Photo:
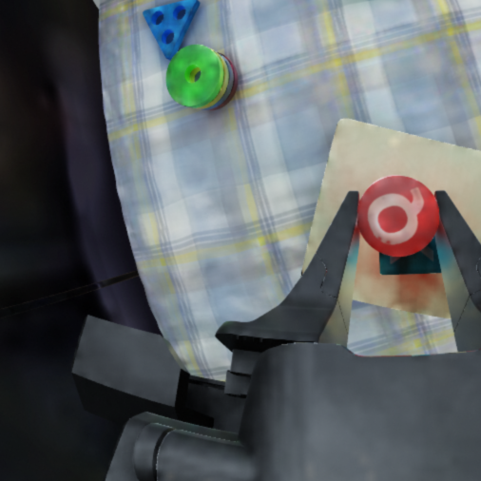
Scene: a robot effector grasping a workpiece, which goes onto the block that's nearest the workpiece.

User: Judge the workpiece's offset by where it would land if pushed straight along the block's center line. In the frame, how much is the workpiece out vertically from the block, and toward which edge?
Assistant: 16 mm, toward the top edge
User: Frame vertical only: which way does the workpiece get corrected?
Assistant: Toward the bottom
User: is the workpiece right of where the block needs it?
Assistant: no
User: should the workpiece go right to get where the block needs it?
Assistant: yes
